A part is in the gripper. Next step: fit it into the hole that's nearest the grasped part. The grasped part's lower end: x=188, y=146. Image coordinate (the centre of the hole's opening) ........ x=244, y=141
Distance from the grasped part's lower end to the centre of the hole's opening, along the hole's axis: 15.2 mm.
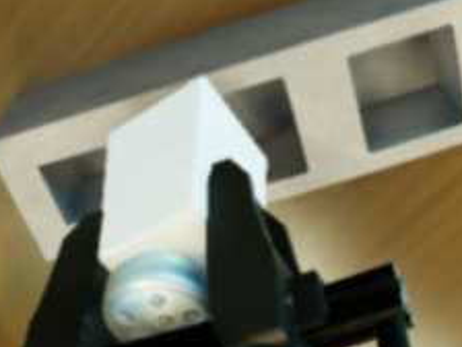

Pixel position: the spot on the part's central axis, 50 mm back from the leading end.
x=181, y=262
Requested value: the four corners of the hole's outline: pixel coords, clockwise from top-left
x=172, y=110, x=282, y=76, x=311, y=171, x=208, y=201
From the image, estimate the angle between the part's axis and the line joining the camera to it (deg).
33 degrees
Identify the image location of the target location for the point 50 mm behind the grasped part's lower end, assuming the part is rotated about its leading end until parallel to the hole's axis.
x=181, y=246
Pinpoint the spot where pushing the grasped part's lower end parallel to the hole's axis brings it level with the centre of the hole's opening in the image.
x=189, y=124
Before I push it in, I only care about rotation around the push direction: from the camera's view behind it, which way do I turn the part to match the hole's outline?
Clockwise
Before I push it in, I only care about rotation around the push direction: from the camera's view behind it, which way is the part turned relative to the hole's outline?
Counterclockwise
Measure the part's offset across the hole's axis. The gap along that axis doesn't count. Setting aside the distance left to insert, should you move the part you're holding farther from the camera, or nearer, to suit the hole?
Farther
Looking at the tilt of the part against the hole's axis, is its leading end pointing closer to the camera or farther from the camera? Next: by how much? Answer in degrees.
Closer, 5 degrees
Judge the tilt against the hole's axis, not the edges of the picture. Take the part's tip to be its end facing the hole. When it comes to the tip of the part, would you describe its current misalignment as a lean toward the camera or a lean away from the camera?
Toward
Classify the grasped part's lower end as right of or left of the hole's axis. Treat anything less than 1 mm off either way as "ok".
Left
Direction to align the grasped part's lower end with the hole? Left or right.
Right
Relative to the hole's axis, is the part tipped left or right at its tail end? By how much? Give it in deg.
0 degrees
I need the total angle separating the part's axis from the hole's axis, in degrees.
5 degrees
